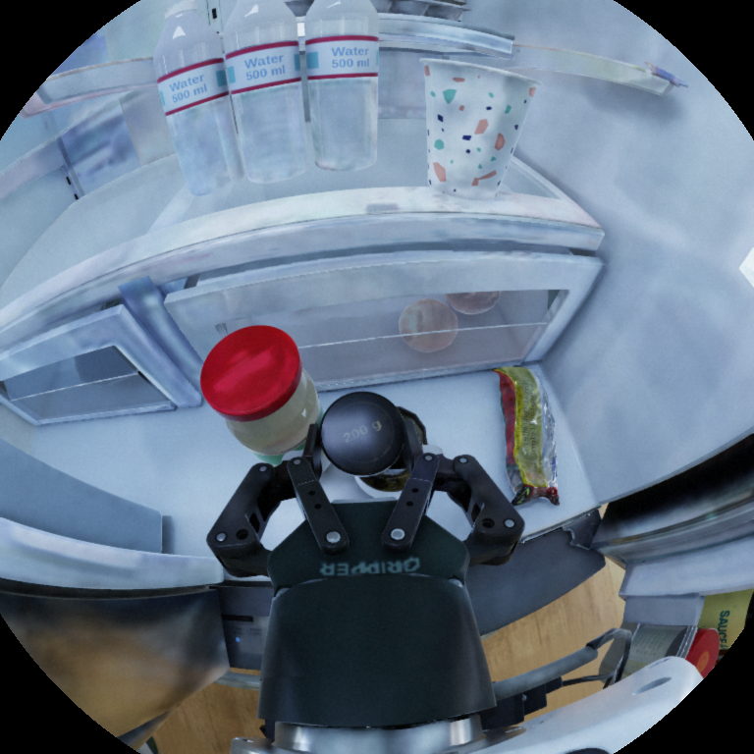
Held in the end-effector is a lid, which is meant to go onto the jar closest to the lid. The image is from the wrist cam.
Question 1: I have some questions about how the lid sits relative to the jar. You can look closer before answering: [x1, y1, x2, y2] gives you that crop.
[300, 310, 520, 530]
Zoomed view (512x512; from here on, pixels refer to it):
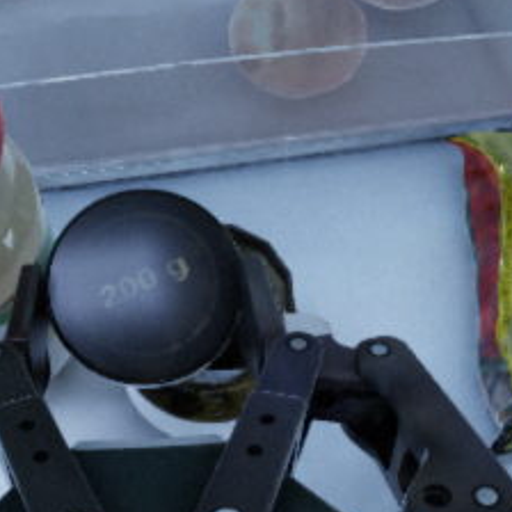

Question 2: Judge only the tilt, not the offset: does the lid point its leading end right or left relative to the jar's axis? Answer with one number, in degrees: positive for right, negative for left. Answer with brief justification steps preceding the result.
Leading end at (145, 291)
10 mm back along its center line: (144, 284)
If it were straight, that would be at (144, 278)
The difference has a component of 0.4 px right
At about 3.47 px/mm, that's 0.4 / 3.47 = 0.1 mm
Its back end leans asin(0.1 / 10) = 1° that way, so its leading end points left
Final answer: -1

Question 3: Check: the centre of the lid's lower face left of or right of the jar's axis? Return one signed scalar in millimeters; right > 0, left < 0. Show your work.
Leading end at (145, 291), jar at (215, 294)
Gap along the axis ≈ 15.1 mm
Pushed straight on, it lands at (146, 307)
Its miss has a component of 68.2 px left
Scale that way ≈ 3.11 px/mm
Offset = 68.2 / 3.11 = 21.9 mm
Final answer: -21.9

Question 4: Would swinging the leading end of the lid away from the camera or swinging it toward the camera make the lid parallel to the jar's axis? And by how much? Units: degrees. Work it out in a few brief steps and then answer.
Leading end at (145, 291)
10 mm back along its center line: (144, 284)
If it were straight, that would be at (144, 278)
The difference has a component of 5.5 px toward the camera
At about 3.21 px/mm, that's 5.5 / 3.21 = 1.7 mm
Its back end leans asin(1.7 / 10) = 10° that way, so its leading end points away from the camera
Final answer: Toward, 10°

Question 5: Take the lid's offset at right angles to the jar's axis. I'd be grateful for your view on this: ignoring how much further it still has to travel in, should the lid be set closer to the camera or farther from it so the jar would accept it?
farther
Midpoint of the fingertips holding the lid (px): (144, 276)
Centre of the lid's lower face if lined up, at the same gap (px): (218, 276)
